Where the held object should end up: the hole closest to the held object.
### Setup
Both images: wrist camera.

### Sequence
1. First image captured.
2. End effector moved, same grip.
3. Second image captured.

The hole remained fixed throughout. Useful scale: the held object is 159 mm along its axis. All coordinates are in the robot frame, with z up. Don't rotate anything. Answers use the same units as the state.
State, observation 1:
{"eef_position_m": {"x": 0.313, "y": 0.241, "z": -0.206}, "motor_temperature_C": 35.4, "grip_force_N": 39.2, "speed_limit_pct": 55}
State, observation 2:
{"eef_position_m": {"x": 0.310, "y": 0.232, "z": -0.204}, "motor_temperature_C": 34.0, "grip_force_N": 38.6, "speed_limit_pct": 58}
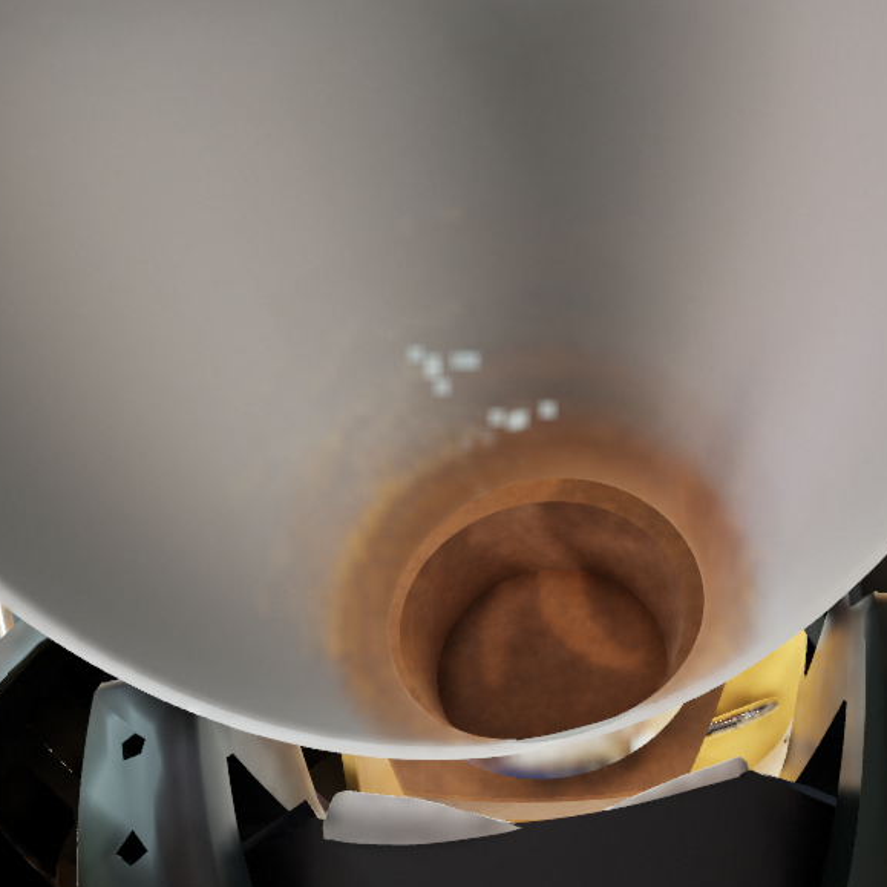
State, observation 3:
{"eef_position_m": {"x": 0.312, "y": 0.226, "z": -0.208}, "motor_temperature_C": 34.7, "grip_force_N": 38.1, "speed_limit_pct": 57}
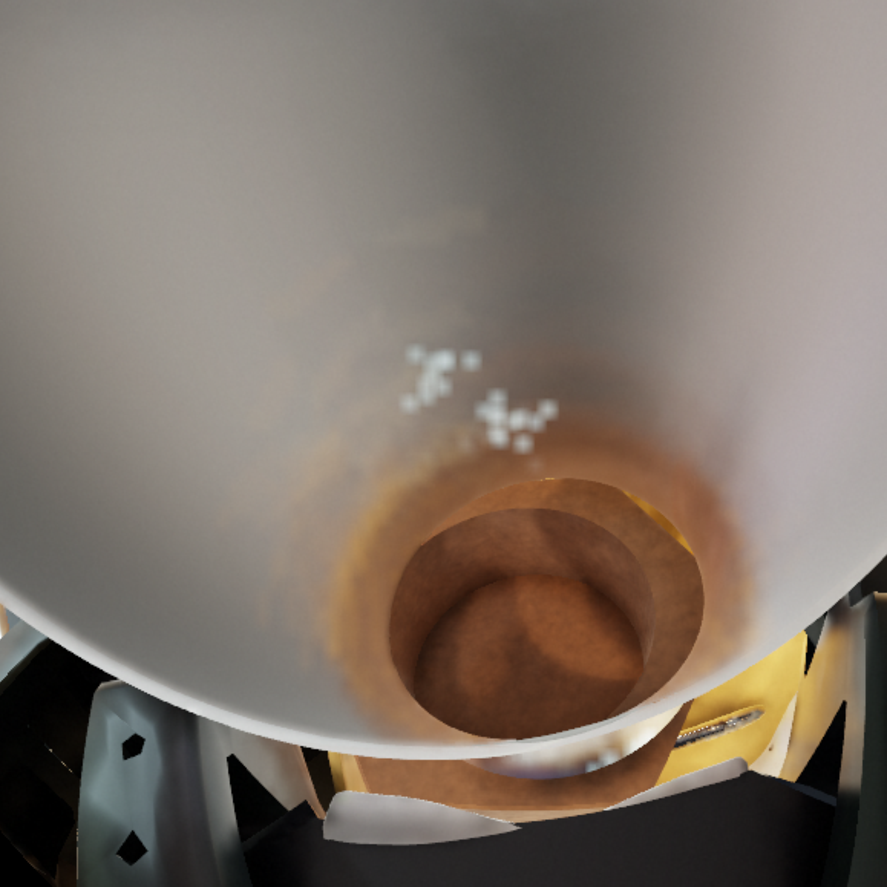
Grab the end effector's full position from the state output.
{"x": 0.312, "y": 0.226, "z": -0.208}
